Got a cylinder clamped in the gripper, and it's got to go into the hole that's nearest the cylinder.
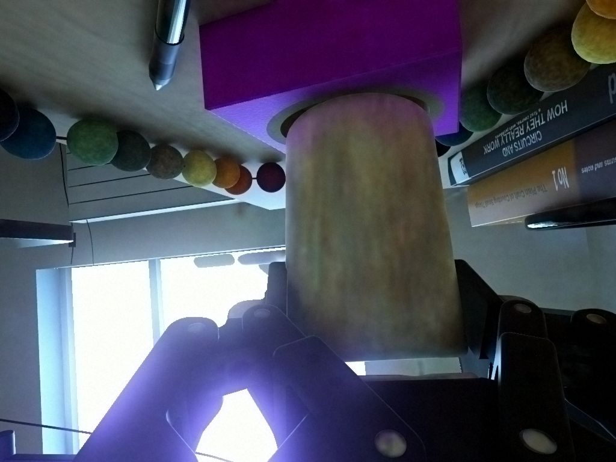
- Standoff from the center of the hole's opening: 9 mm
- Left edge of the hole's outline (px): x=281, y=134
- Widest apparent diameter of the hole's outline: 151 px
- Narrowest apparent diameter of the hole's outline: 49 px

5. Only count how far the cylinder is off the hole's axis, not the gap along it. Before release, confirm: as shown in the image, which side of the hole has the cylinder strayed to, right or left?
Right
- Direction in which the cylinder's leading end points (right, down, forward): [-0.03, -0.94, 0.34]
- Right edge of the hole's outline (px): x=429, y=114

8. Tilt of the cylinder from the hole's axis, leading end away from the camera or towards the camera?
Away

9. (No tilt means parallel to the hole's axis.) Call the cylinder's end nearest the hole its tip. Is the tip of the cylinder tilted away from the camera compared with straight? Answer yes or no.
yes
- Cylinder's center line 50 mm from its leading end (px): x=367, y=245

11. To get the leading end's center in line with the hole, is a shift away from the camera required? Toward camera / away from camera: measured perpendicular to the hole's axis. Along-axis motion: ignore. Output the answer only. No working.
Yes

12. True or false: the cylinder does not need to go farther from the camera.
False
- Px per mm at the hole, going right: 2.2
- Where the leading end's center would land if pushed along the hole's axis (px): x=355, y=118
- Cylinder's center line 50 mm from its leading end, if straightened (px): x=369, y=250
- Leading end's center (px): x=357, y=137
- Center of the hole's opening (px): x=353, y=124
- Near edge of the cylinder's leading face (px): x=353, y=91
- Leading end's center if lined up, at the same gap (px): x=355, y=142
